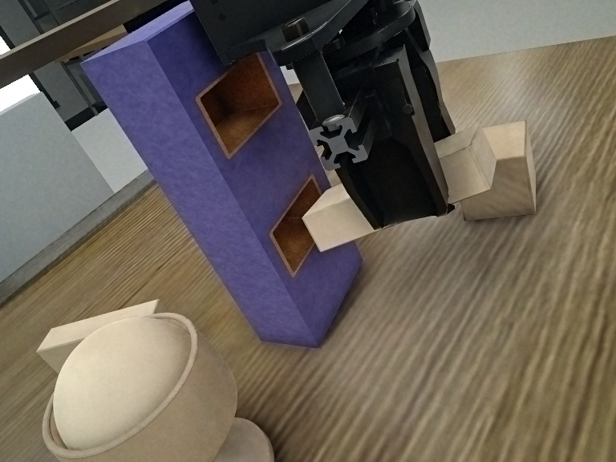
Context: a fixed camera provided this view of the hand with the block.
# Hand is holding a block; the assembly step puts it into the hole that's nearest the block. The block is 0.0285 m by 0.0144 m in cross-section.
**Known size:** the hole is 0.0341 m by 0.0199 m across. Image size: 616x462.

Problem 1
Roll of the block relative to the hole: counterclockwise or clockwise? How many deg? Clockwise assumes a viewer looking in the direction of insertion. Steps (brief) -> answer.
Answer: Across its leading end, its midline runs from (313, 203) to (332, 236)
Matched to the hole, that would run from (312, 205) to (333, 234)
So it's rolled about 14° clockwise
Answer: 14 degrees clockwise
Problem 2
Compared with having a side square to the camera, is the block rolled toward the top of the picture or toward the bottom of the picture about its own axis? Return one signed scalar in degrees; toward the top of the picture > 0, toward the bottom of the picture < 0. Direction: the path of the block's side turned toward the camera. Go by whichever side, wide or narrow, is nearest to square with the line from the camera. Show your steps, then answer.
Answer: Across its leading end, its midline runs from (313, 203) to (332, 236)
Square to the camera, that would run from (315, 201) to (330, 238)
So it's rolled about 14° toward the bottom of the picture
Answer: -14
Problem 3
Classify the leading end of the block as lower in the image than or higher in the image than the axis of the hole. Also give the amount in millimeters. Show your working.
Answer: Leading end at (323, 220), hole at (303, 223)
Gap along the axis ≈ 10.2 mm
Pushed straight in, it lands at (300, 220)
Its miss has a component of 3.0 px toward the top of the picture
Scale that way ≈ 2.63 px/mm
Offset = 3.0 / 2.63 = 1.1 mm
Answer: 1.1 mm higher
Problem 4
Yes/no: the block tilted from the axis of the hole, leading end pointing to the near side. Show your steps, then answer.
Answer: If it were straight, the block would be seen about 58° from end-on
It's seen about 62° from end-on
Its rear end leans 62 - 58 = 4° to the far side, so its leading end points to the near side
Answer: Yes
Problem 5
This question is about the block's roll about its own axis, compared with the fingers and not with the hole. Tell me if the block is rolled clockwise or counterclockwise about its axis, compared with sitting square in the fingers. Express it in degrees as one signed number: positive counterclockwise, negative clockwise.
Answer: -12
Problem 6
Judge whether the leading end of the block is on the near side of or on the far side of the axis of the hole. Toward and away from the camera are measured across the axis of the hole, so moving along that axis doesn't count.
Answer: Near side
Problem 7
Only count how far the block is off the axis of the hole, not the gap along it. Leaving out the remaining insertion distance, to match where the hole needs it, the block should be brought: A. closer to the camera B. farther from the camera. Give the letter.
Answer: B
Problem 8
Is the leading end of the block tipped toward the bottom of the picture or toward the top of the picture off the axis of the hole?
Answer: Down
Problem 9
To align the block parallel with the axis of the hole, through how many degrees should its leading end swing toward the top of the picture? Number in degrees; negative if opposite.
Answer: 18
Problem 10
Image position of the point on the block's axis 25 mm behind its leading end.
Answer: (383, 195)
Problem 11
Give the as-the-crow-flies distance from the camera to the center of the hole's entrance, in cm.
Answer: 18.8 cm
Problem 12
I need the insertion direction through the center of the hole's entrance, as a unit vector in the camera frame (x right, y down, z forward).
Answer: [-0.83, 0.02, 0.56]
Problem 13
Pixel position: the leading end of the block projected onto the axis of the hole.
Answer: (326, 223)
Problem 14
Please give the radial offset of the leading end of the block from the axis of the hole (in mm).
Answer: 2.4
